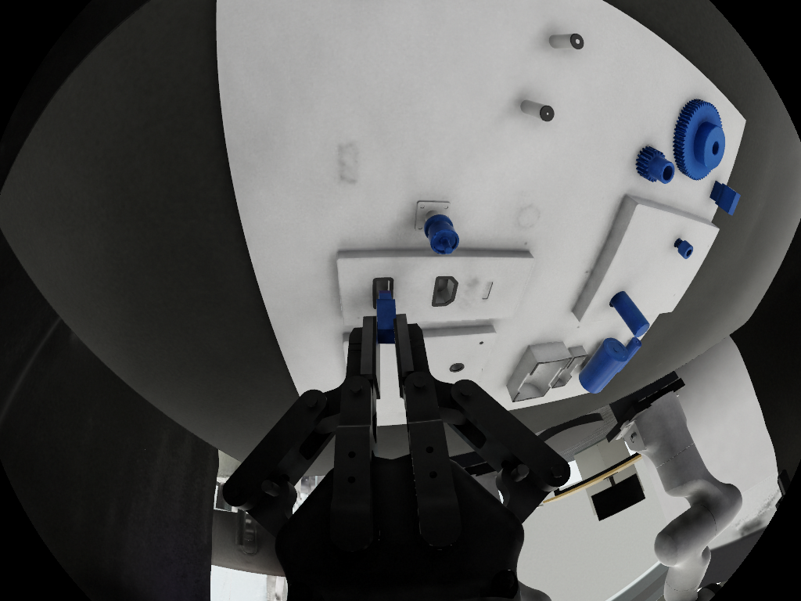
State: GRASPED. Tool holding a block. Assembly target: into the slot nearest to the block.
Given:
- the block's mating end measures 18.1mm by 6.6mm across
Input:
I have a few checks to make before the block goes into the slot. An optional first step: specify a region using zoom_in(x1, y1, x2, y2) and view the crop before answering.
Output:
zoom_in(330, 240, 450, 360)
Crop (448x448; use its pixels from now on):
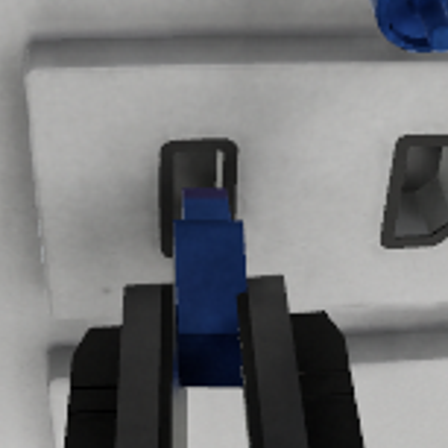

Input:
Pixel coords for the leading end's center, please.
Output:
(202, 237)

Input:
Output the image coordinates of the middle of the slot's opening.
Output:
(198, 201)

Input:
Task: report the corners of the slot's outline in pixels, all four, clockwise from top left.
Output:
(173, 151), (224, 150), (220, 246), (173, 248)

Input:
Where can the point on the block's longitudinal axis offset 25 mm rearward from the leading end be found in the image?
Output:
(211, 350)

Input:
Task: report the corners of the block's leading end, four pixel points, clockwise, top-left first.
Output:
(181, 187), (227, 187), (222, 284), (180, 284)

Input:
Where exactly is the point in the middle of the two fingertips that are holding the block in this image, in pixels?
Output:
(210, 362)

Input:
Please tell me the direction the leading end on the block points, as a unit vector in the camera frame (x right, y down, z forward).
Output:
[-0.09, -0.59, 0.80]

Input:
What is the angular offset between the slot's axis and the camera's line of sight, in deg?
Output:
40.6°

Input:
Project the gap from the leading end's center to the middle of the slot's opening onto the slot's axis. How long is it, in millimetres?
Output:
8.4 mm

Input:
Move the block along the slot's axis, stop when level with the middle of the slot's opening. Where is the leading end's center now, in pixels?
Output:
(198, 200)

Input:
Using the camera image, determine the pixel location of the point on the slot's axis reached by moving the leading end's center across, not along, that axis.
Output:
(201, 237)

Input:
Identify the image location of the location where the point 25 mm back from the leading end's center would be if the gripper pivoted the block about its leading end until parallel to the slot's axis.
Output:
(216, 363)

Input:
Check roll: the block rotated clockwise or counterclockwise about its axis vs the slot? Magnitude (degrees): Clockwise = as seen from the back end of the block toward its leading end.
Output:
Clockwise, 1.1°

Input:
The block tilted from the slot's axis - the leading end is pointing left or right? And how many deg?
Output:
Right, 1.2°

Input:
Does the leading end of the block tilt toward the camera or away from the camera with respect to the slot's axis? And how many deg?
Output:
Away, 5.8°
